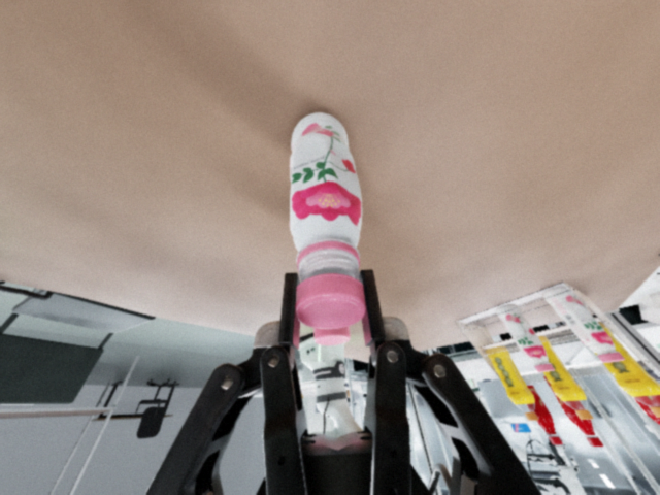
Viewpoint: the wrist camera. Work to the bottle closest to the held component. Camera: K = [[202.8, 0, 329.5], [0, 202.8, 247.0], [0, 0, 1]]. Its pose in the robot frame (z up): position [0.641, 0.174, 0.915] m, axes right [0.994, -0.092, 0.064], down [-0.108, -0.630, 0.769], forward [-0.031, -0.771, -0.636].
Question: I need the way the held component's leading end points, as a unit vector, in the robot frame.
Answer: [0.01, -0.10, -1.00]

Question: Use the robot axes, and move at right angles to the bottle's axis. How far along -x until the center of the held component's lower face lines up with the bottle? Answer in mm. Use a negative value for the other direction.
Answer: -0.4

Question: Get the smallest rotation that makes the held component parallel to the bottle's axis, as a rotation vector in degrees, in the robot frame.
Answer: [6, 1, 0]

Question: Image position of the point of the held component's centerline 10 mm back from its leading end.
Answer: (330, 311)

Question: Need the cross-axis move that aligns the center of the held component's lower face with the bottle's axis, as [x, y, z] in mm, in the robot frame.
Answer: [0.4, -0.5, 0.0]

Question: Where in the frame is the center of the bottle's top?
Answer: (329, 282)

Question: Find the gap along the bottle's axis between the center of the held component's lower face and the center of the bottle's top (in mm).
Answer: 8.9

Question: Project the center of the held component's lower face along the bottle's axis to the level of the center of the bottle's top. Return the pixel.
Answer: (329, 281)

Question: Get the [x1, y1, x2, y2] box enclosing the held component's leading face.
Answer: [294, 273, 365, 312]

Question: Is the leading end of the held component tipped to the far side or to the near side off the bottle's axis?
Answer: far side

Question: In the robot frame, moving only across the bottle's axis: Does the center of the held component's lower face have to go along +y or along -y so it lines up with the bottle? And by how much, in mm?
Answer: 0.5 mm -y

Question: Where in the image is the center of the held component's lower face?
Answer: (329, 295)

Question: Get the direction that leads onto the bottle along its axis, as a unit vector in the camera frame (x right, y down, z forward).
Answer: [-0.06, -0.77, 0.64]

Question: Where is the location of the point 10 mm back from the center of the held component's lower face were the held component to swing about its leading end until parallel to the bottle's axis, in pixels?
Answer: (331, 312)

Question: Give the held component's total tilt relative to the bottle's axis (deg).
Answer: 6
